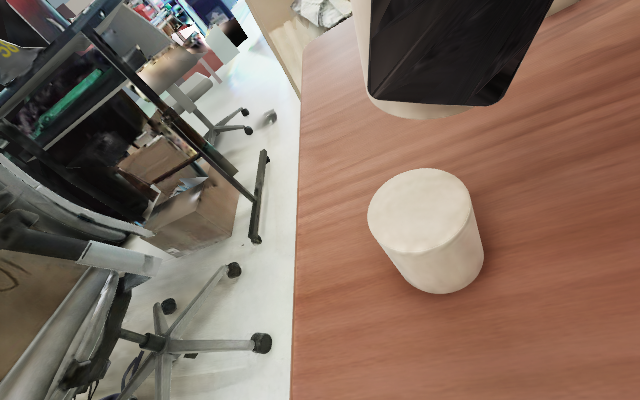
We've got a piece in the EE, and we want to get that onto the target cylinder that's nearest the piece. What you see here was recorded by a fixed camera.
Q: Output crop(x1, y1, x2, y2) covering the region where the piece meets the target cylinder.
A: crop(260, 0, 630, 370)
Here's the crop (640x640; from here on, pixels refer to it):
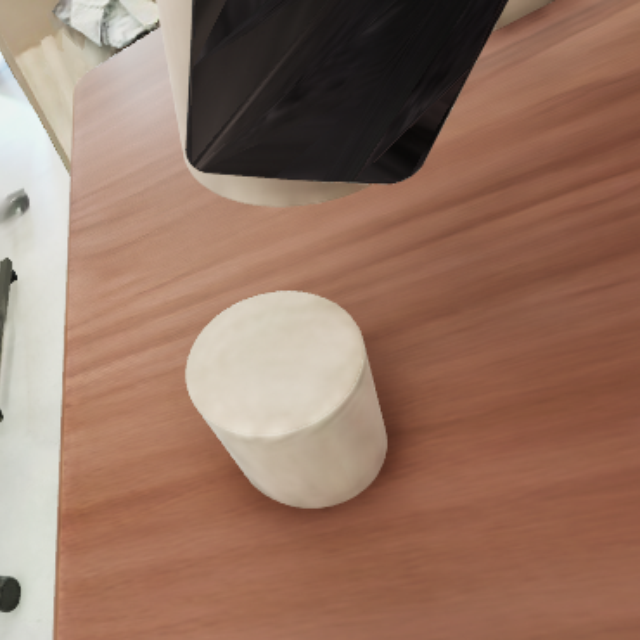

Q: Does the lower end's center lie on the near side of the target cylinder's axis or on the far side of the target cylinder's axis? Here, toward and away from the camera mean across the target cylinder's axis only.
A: Far side

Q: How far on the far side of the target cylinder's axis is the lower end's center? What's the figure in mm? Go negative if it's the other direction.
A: 11.1

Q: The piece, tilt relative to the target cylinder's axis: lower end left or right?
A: Left

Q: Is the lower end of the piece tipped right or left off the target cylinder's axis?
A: Left

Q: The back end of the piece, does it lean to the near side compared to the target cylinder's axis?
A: Yes

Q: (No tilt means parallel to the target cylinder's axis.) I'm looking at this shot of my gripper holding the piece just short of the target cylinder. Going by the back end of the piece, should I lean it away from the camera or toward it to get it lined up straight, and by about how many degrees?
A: Away from the camera, 7°

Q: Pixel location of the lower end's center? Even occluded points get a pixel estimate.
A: [294, 130]

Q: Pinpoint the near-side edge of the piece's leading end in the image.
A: [326, 204]

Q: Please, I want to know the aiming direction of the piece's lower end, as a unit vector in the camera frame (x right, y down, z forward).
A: [0.28, 0.54, 0.79]

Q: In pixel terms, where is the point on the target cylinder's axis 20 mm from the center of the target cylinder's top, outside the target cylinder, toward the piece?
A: [228, 273]

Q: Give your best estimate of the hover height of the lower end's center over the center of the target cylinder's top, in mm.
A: 29.3

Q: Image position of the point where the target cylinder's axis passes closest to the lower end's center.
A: [205, 223]

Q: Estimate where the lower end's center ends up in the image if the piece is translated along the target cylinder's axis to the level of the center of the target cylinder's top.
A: [333, 281]

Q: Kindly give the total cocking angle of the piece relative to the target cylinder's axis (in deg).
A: 14
